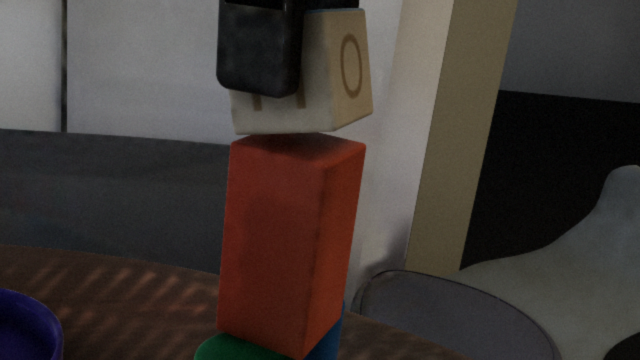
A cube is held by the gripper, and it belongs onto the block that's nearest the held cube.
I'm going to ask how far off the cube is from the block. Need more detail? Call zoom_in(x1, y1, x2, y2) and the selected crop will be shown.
zoom_in(150, 0, 420, 270)
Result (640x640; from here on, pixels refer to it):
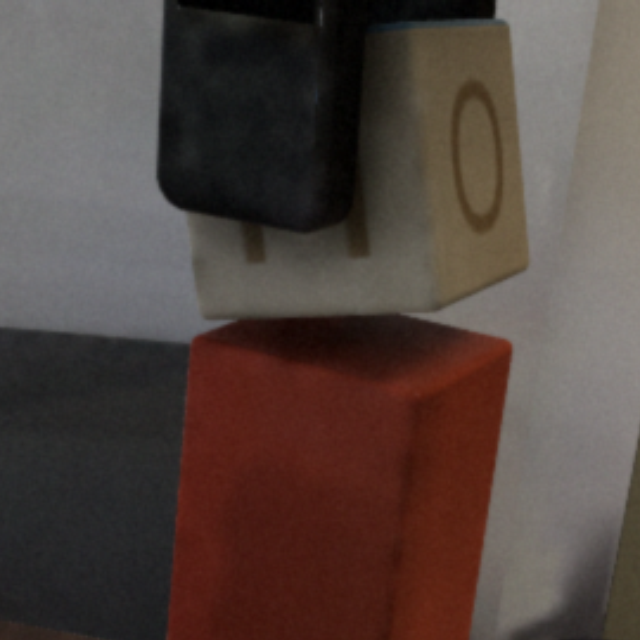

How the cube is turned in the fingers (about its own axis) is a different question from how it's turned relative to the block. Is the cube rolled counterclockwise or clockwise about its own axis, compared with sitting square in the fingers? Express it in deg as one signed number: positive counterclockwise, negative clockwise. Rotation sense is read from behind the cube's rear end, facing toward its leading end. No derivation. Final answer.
+2

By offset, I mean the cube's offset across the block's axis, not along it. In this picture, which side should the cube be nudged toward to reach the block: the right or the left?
It should be nudged toward the left.

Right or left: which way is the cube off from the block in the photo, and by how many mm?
Right, 0.9 mm

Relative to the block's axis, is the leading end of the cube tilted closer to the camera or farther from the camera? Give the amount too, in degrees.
closer, 7 degrees

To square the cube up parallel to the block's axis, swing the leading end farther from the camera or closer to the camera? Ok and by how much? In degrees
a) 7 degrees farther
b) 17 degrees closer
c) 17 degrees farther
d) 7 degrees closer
a

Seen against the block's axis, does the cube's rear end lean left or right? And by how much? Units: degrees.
left, 13 degrees

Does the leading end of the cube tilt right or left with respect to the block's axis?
right

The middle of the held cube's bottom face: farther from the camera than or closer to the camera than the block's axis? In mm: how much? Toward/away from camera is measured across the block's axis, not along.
farther, 1.6 mm

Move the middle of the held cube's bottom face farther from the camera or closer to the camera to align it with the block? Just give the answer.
closer

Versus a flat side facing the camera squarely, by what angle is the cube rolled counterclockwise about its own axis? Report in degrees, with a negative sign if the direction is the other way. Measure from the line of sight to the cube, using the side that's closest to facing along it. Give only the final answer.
-26
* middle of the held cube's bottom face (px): [370, 295]
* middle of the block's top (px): [358, 336]
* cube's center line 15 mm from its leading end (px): [357, 169]
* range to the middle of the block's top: 18.8 cm
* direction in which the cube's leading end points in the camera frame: [0.10, 0.97, 0.22]
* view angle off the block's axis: 74 degrees
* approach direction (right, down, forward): [-0.12, 0.94, 0.33]
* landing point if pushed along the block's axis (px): [366, 334]
